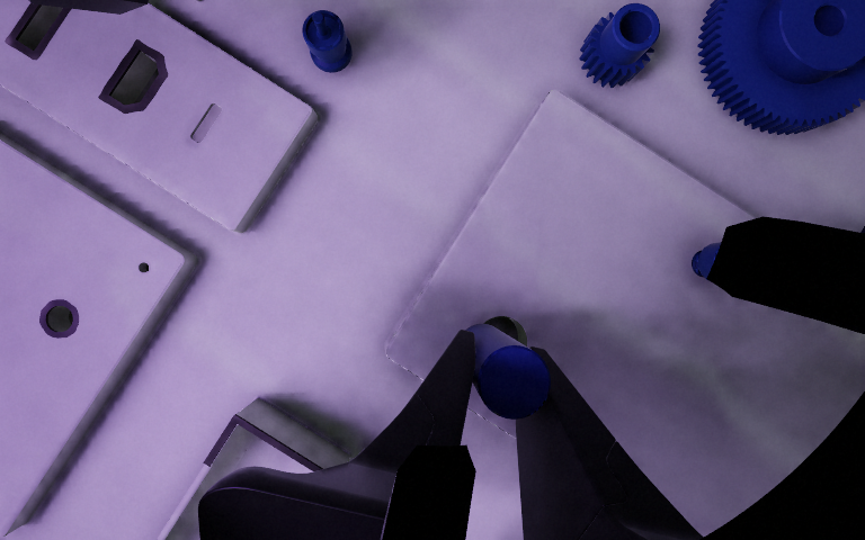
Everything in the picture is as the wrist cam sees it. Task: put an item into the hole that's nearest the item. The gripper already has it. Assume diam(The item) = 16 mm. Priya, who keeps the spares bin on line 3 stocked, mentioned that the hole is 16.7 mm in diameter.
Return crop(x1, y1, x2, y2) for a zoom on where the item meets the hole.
crop(390, 260, 570, 440)
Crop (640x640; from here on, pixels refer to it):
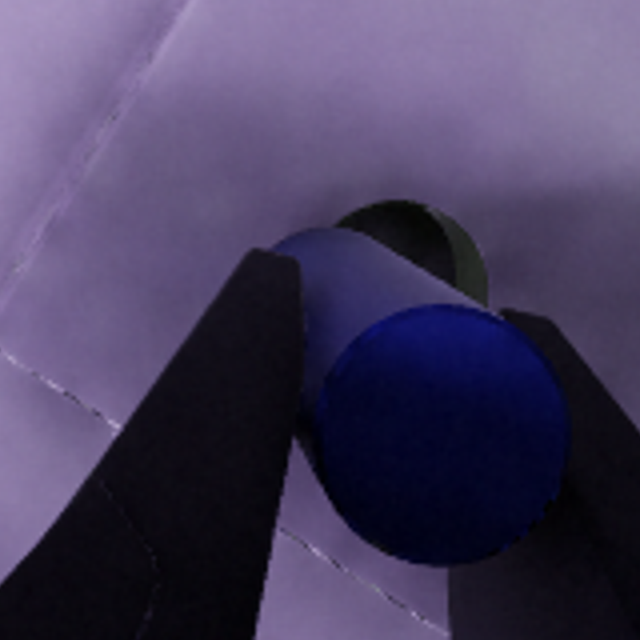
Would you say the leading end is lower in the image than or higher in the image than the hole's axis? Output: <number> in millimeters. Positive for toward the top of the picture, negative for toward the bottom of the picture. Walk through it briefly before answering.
Leading end at (326, 314), hole at (397, 292)
Gap along the axis ≈ 1.6 mm
Pushed straight in, it lands at (324, 311)
Its miss has a component of 18.8 px toward the bottom of the picture
Scale that way ≈ 10.86 px/mm
Offset = 18.8 / 10.86 = 1.7 mm
So: -1.7
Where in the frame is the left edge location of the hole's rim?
(306, 292)
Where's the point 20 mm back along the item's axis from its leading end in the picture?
(363, 352)
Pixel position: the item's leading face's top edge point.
(326, 225)
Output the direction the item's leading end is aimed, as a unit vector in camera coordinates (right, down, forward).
[-0.04, 0.02, 1.00]
